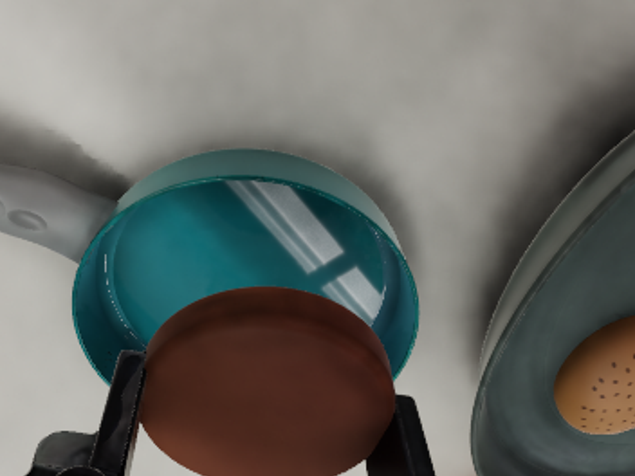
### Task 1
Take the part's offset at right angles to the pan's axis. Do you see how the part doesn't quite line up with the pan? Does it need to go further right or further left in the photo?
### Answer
It needs to go further left.
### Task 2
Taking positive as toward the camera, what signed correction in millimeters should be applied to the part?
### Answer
-16.4 mm
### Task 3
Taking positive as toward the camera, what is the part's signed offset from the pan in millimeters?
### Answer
+16.4 mm
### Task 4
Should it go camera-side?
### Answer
No.
